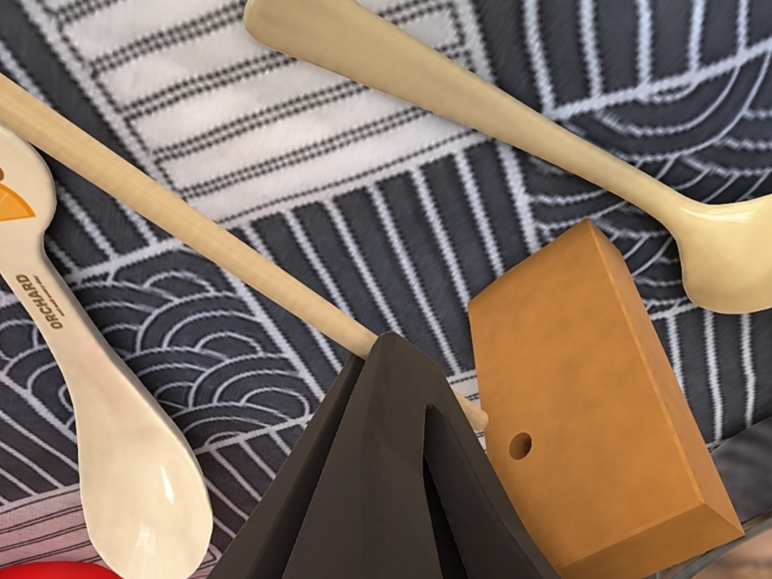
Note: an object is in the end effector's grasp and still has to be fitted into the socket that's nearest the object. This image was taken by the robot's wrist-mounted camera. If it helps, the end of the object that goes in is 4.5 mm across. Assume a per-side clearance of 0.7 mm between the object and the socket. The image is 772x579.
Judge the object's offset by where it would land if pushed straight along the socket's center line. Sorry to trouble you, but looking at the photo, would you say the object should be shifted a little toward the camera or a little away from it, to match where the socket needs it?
toward
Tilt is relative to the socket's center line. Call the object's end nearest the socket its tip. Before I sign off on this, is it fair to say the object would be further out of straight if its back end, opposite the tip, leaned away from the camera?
No
